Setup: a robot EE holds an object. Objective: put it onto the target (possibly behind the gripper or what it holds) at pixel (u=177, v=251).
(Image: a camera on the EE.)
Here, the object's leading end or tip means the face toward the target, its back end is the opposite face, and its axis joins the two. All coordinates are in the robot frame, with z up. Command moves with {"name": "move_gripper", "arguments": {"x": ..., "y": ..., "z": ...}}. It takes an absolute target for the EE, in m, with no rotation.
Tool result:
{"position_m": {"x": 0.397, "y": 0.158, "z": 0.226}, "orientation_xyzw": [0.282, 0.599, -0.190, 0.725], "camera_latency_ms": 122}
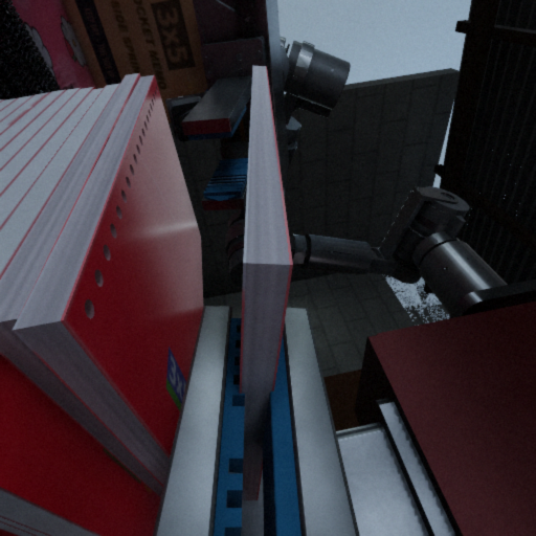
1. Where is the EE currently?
{"x": 0.397, "y": 0.158, "z": 0.226}
